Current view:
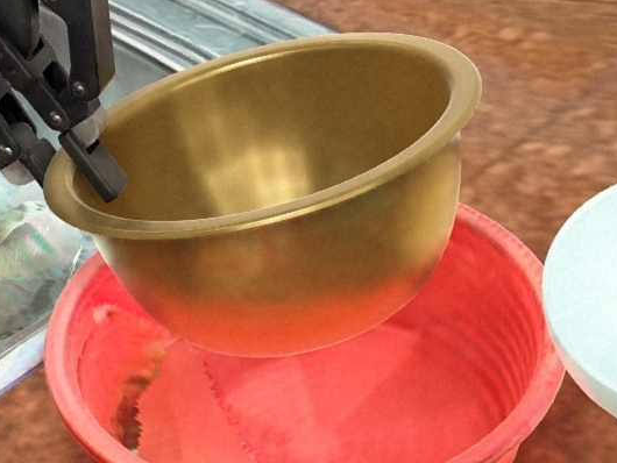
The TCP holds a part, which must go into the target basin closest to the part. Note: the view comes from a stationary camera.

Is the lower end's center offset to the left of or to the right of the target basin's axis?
Right
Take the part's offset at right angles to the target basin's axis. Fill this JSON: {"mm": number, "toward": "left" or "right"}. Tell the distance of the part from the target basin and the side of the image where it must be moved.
{"mm": 1.5, "toward": "left"}
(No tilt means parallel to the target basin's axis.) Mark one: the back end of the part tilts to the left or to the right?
left
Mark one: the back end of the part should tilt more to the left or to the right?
right
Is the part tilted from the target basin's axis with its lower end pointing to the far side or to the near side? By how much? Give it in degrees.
13.1° to the near side
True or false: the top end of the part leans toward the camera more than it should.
False
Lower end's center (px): (307, 298)
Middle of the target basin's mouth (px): (305, 329)
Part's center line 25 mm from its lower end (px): (293, 250)
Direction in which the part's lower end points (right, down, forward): [0.23, 0.89, 0.40]
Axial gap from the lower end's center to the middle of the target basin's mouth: 18.1 mm
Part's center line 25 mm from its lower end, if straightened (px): (305, 255)
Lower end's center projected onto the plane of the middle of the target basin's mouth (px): (309, 329)
